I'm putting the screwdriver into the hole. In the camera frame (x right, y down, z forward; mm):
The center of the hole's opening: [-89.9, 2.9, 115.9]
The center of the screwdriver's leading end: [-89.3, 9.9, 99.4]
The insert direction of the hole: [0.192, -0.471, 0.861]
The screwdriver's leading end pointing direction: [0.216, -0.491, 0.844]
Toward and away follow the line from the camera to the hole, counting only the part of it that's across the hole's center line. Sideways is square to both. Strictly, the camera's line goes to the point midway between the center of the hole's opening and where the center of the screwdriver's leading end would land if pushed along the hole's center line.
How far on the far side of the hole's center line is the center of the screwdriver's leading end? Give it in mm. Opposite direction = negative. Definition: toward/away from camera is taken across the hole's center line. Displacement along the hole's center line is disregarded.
-4.3

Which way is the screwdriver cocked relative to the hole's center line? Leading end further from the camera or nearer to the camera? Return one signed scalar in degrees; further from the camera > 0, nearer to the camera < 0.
-2

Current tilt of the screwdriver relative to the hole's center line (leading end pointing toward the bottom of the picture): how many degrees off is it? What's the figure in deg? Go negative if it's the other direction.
-1
